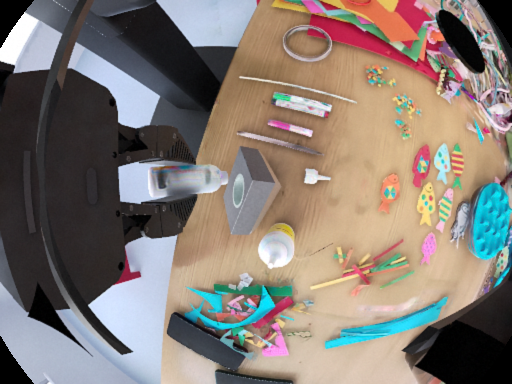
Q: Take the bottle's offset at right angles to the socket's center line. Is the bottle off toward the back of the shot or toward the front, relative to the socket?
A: Toward the back
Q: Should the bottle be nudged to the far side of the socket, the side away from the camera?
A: No
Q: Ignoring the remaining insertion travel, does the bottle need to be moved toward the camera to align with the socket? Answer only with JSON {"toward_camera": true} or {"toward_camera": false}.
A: {"toward_camera": true}
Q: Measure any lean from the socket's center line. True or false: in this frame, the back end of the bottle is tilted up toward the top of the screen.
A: False
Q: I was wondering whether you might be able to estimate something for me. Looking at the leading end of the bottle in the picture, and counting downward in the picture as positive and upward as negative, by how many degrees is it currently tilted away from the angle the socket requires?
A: -9°
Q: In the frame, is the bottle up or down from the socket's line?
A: It's up from the line in the frame.
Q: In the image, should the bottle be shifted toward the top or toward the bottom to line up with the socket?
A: Toward the bottom
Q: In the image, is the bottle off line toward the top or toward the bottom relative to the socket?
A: Toward the top
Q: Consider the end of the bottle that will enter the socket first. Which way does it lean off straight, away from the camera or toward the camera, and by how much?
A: Away from the camera, 11°
